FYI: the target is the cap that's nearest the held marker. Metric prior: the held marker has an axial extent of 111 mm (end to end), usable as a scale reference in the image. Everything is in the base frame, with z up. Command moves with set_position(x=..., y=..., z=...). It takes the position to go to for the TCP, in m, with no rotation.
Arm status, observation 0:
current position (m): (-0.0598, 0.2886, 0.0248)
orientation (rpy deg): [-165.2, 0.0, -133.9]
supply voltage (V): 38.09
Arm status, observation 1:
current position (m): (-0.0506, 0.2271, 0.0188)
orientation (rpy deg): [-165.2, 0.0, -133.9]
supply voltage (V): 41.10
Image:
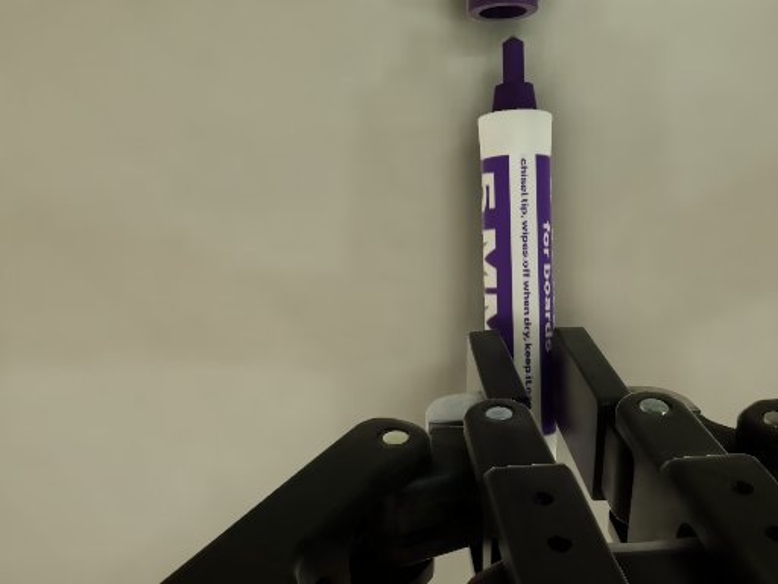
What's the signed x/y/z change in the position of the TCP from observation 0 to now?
(0.0092, -0.0615, -0.0060)

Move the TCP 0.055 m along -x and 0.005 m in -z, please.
set_position(x=-0.1056, y=0.2271, z=0.0138)

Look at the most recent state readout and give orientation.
[-165.2, 0.0, -133.9]
